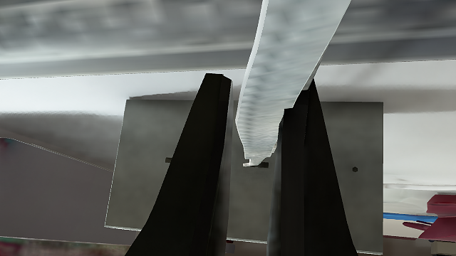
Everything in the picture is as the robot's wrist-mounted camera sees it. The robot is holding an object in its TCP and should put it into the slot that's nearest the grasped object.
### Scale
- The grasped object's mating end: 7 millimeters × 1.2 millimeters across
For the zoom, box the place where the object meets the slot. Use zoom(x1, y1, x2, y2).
zoom(200, 100, 300, 200)
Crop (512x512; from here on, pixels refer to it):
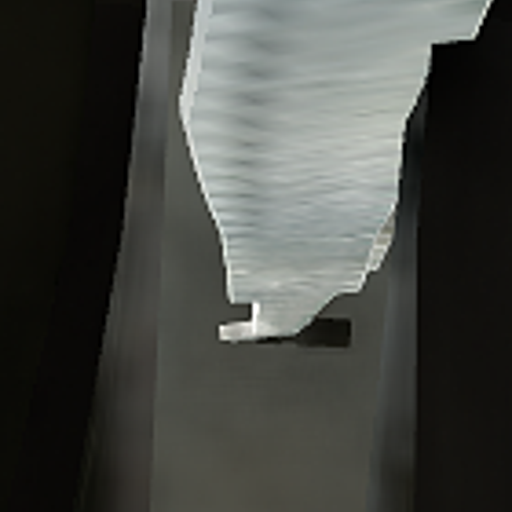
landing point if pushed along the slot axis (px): [274, 346]
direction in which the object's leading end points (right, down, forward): [0.04, 0.18, 0.98]
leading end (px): [259, 331]
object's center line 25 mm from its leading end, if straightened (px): [191, 261]
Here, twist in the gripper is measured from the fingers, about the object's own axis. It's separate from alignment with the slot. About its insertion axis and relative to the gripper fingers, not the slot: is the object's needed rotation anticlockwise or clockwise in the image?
clockwise
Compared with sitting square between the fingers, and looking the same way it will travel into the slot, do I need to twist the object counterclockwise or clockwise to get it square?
clockwise
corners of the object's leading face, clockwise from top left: [224, 327], [293, 320], [295, 334], [225, 342]
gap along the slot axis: 6 mm
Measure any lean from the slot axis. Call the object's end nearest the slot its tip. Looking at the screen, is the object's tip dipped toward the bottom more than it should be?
No
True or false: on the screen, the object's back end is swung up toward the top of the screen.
False
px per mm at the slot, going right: 11.5
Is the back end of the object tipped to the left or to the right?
right
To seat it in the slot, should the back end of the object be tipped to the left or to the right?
left
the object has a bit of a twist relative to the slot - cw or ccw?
ccw
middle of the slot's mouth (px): [302, 331]
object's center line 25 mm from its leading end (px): [265, 298]
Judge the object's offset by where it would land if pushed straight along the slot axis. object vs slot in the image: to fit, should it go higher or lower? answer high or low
high
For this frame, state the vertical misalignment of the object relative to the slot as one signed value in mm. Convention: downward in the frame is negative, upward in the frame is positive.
-1 mm
